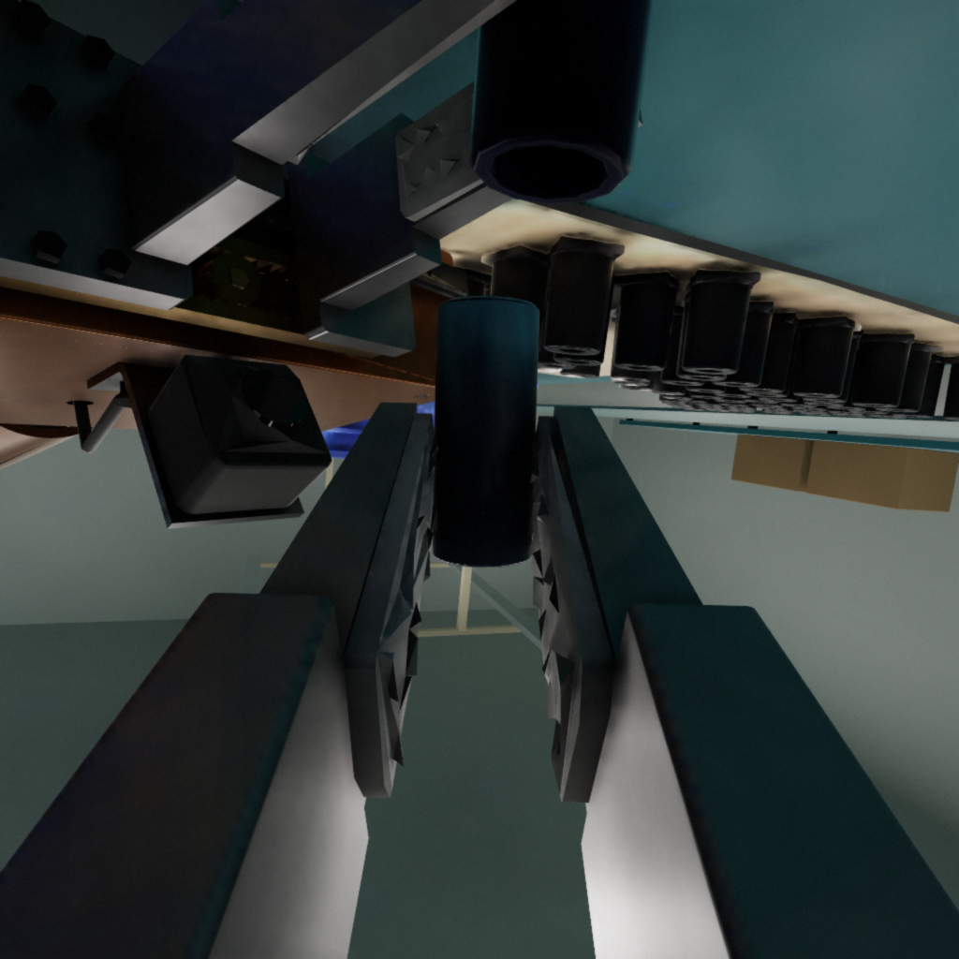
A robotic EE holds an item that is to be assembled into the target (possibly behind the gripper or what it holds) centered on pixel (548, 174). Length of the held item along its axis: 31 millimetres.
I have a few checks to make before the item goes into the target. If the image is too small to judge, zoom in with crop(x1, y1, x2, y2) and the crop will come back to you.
crop(210, 120, 790, 700)
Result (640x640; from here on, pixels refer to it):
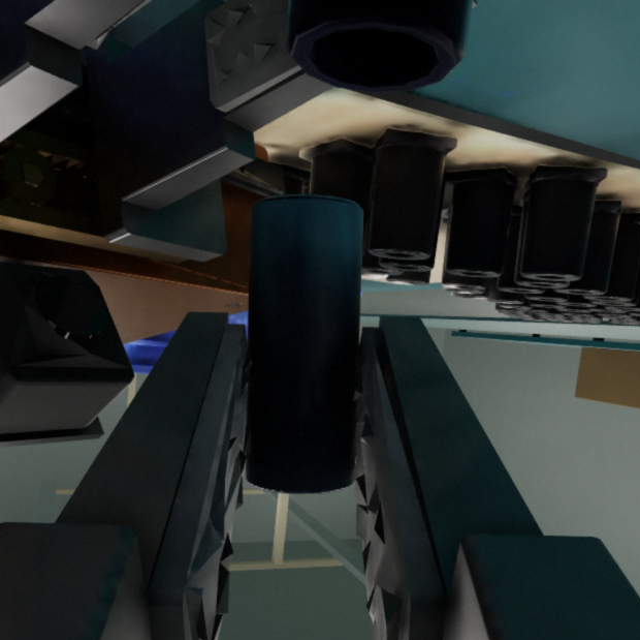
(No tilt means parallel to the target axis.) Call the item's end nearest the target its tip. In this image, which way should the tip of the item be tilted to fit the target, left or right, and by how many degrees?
Right, 4 degrees
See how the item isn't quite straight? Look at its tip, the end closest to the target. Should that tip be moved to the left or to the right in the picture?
Right
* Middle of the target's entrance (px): (372, 60)
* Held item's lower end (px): (306, 206)
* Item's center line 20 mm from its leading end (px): (302, 386)
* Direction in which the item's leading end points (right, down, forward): [0.03, -1.00, -0.09]
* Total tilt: 4°
